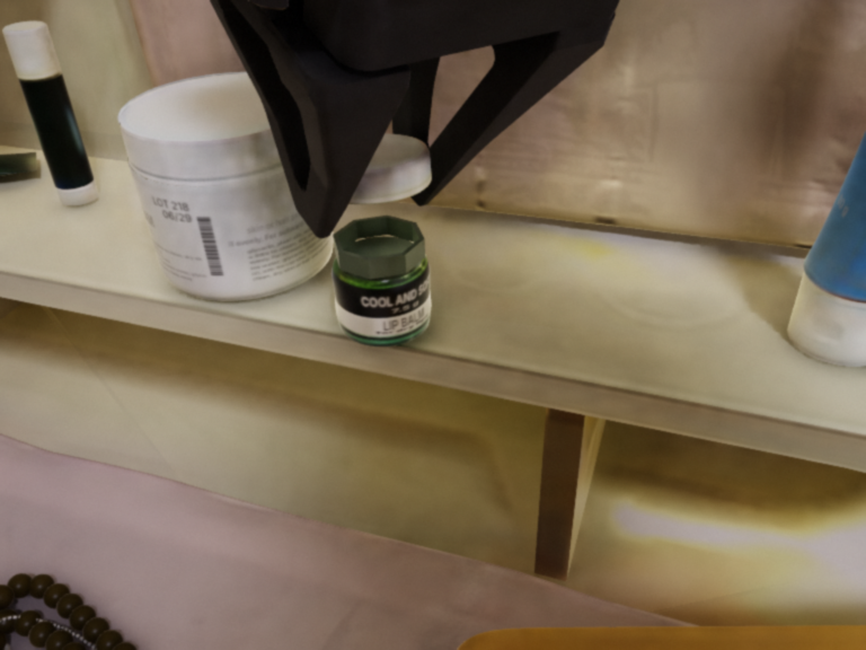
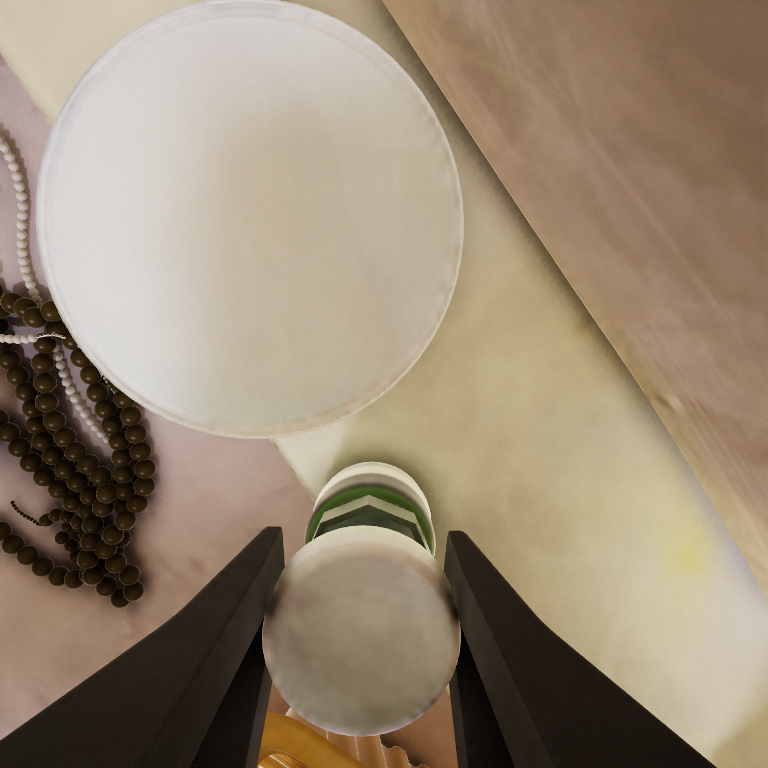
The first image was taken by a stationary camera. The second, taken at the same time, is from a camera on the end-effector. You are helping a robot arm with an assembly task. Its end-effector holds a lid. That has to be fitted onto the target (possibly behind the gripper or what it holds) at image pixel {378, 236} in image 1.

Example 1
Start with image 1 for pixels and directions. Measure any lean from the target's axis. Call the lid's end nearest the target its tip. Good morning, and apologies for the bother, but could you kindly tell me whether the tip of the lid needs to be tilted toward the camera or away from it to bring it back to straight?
Away
